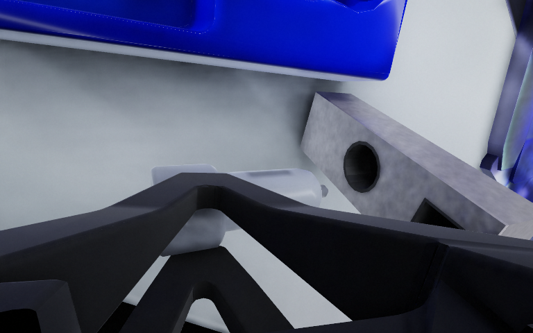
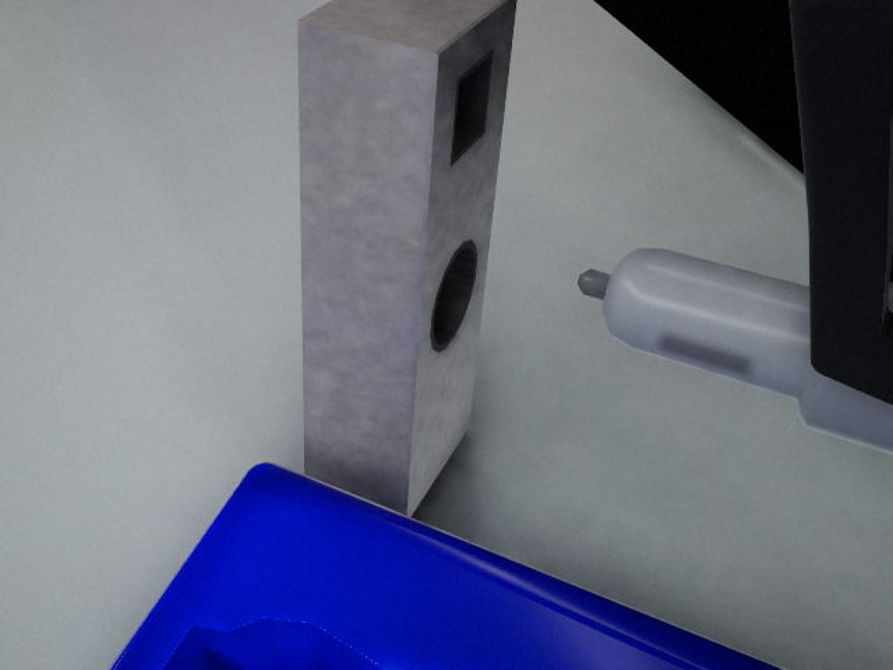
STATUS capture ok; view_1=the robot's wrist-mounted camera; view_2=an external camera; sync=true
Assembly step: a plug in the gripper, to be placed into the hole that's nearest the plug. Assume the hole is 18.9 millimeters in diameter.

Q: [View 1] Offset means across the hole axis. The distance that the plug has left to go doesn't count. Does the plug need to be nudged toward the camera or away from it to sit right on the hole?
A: Away from it
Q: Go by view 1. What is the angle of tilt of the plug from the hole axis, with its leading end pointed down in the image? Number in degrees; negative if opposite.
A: 0
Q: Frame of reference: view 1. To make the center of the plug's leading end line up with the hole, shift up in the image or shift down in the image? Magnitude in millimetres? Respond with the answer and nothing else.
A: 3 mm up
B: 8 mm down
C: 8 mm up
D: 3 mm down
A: C
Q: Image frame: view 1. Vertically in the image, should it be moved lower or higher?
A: Higher
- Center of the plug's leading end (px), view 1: [326, 190]
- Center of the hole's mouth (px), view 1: [360, 166]
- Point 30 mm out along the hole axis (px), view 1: [299, 170]
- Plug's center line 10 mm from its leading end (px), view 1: [304, 193]
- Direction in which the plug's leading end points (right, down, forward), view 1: [0.91, -0.05, 0.42]
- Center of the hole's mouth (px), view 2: [454, 296]
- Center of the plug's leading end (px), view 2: [579, 279]
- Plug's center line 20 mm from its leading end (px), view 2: [688, 310]
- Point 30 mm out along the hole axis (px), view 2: [607, 343]
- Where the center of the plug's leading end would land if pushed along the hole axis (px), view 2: [465, 246]
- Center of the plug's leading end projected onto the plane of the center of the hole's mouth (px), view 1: [371, 186]
